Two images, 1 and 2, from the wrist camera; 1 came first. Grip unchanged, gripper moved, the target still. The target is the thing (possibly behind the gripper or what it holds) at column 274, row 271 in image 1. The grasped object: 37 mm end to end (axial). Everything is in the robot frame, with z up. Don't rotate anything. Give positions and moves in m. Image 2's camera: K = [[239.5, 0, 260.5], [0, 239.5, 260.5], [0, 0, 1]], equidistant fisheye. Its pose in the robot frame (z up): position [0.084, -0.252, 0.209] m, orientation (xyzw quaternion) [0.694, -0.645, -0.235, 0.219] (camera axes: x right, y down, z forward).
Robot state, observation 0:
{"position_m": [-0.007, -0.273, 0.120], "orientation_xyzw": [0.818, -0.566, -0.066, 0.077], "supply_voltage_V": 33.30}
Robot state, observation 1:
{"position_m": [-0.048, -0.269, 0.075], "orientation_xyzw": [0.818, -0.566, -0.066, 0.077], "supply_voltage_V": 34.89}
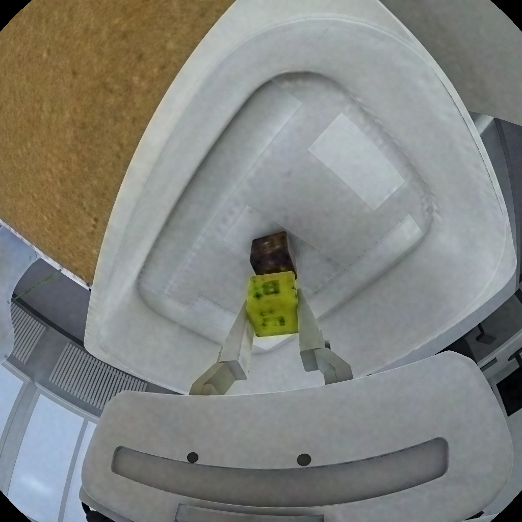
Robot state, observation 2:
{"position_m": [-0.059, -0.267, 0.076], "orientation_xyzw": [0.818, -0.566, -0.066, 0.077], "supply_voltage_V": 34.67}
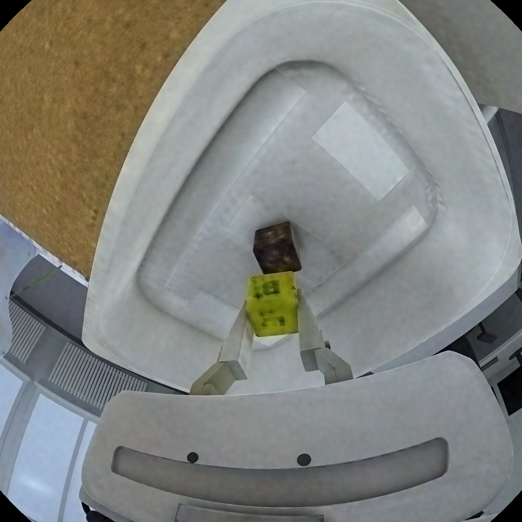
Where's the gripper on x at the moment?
-0.059

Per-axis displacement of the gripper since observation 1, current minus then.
[-0.011, 0.002, 0.001]

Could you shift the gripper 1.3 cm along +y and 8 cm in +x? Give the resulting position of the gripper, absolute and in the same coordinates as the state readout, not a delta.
[0.021, -0.254, 0.076]

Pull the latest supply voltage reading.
34.67 V
